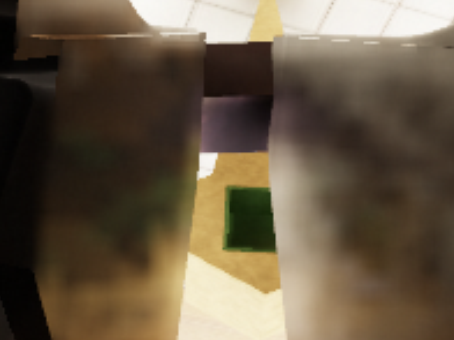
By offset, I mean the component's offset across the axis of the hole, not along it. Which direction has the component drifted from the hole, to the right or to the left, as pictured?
It has drifted to the left.
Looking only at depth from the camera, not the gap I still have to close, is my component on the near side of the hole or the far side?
It's on the far side.
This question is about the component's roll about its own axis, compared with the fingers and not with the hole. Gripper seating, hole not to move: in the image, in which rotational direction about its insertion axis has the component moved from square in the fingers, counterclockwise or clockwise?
Counterclockwise
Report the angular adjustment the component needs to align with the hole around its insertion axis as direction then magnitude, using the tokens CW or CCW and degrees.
CW 7.3
